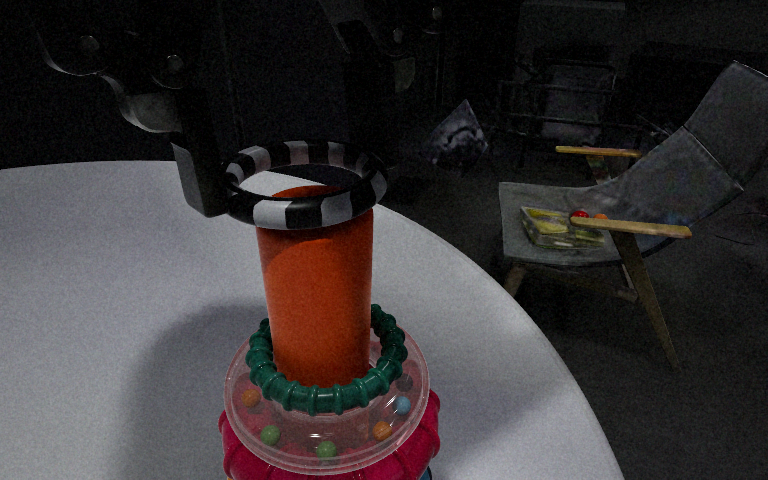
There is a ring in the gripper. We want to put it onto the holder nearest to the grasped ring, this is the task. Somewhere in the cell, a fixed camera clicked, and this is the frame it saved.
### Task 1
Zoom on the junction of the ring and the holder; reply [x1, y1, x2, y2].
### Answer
[150, 60, 410, 320]
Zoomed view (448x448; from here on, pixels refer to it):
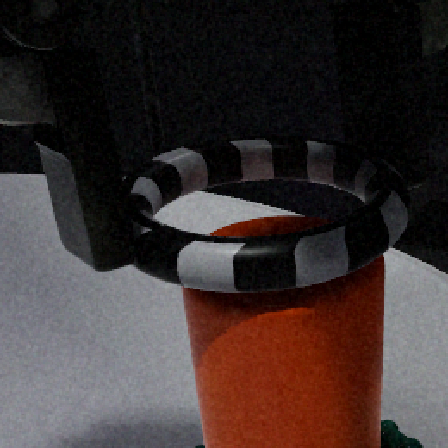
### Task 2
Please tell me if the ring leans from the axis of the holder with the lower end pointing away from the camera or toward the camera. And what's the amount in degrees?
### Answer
0 degrees
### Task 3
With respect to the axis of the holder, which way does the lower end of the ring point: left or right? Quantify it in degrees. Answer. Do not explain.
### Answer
0 degrees
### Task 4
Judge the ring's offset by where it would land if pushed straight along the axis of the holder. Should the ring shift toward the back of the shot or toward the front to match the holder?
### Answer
Toward the front
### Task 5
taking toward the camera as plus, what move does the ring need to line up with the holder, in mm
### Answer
+8 mm
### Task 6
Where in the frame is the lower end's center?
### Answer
[260, 228]
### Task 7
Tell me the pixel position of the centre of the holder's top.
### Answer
[283, 251]
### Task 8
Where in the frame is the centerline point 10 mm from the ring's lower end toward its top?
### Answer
[257, 182]
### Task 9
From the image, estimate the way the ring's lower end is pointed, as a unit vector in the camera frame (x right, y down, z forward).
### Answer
[-0.01, 0.86, 0.52]
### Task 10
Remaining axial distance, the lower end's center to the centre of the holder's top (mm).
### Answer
2 mm
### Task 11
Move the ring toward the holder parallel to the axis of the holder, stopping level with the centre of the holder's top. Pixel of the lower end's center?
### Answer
[261, 234]
